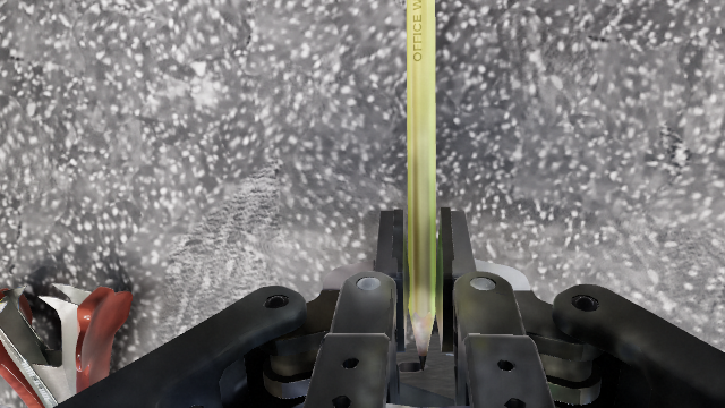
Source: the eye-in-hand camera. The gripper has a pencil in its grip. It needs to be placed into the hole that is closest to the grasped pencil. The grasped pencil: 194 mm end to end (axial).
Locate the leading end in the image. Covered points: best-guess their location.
(422, 370)

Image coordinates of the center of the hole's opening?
(410, 366)

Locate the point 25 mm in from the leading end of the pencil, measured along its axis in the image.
(422, 283)

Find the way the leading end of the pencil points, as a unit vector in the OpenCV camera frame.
[0.01, 1.00, 0.07]

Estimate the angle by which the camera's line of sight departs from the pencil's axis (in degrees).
70

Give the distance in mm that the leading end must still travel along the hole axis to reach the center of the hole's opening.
0 mm

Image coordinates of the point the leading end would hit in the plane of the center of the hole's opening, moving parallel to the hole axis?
(422, 370)

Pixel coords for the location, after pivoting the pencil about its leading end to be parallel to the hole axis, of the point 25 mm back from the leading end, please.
(416, 283)

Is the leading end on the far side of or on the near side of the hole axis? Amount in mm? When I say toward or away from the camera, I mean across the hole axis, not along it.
3 mm to the near side

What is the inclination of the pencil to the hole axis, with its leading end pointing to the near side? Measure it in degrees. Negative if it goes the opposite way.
0

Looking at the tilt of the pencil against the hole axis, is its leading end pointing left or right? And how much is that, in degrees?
3° left

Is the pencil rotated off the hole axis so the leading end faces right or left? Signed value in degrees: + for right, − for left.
-3

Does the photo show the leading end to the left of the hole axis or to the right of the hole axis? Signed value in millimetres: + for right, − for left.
+4

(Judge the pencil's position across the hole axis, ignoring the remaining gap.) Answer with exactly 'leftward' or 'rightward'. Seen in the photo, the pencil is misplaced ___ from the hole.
rightward

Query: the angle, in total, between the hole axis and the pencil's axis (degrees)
3
